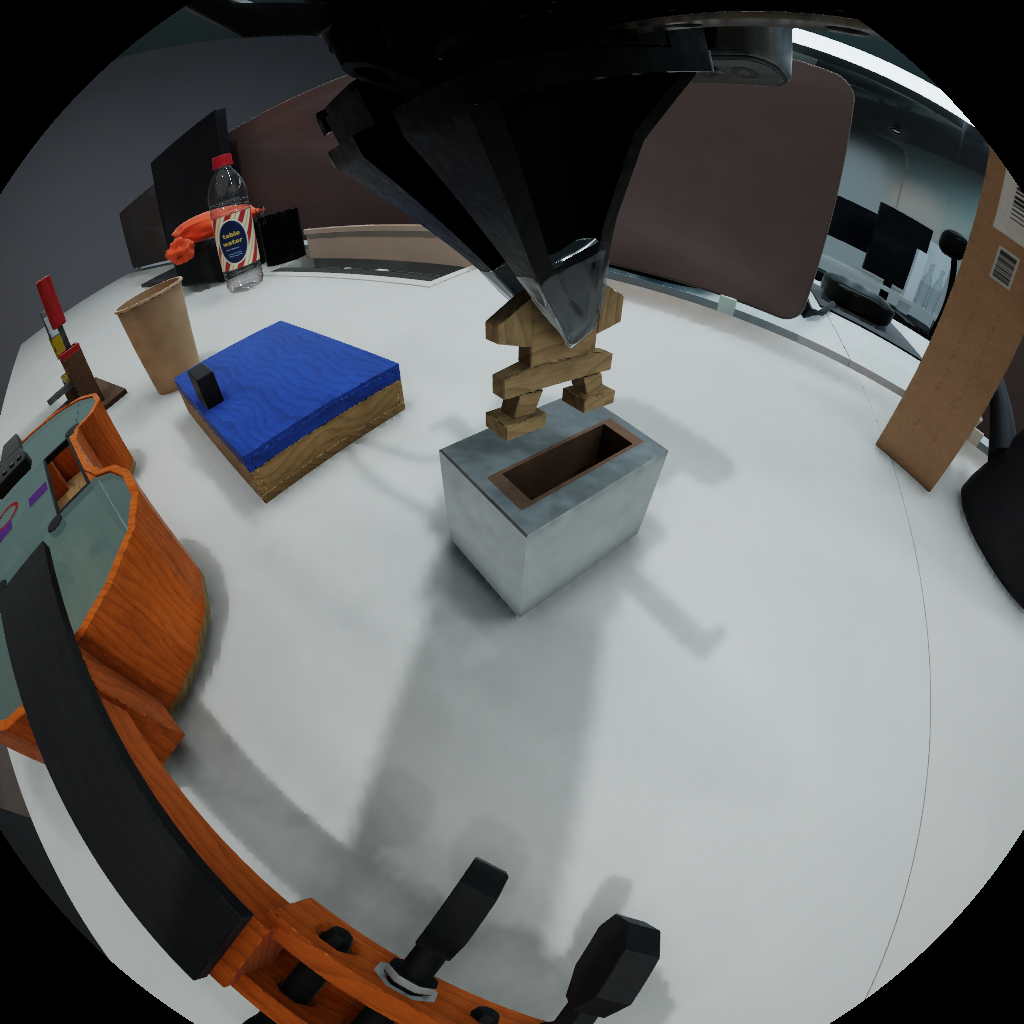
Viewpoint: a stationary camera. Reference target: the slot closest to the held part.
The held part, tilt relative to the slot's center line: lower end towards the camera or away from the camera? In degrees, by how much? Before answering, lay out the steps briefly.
Lower end at [554, 413]
20 mm back along its center line: [558, 355]
If it were straight, that would be at [559, 358]
The difference has a component of 2.8 px away from the camera
At about 1.45 px/mm, that's 2.8 / 1.45 = 1.9 mm
Its top leans asin(1.9 / 20) = 5° that way, so its lower end points towards the camera
Answer: Towards, 5°
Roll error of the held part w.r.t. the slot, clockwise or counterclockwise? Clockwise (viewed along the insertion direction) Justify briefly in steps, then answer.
Across its lower end, its midline runs from [495, 433] to [602, 396]
Matched to the slot, that would run from [496, 434] to [600, 396]
So it's rolled about 2° clockwise
Answer: Clockwise
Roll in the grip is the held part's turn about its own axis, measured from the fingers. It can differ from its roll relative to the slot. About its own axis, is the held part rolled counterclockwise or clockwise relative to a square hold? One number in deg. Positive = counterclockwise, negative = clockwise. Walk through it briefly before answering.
Across its lower end, its midline runs from [495, 433] to [602, 396]
Square in the fingers, that would run from [496, 434] to [601, 396]
So it's rolled about 1° clockwise
Answer: -1
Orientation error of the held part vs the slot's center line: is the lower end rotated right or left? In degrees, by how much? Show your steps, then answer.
Lower end at [554, 413]
20 mm back along its center line: [558, 355]
If it were straight, that would be at [559, 358]
The difference has a component of 2.2 px left
At about 3.34 px/mm, that's 2.2 / 3.34 = 0.7 mm
Its top leans asin(0.7 / 20) = 2° that way, so its lower end points right
Answer: Right, 2°
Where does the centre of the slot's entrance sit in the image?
[572, 457]
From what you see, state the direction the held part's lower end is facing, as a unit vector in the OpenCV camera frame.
[-0.01, 0.74, 0.67]
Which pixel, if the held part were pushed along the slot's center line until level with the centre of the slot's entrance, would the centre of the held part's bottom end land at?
[549, 454]
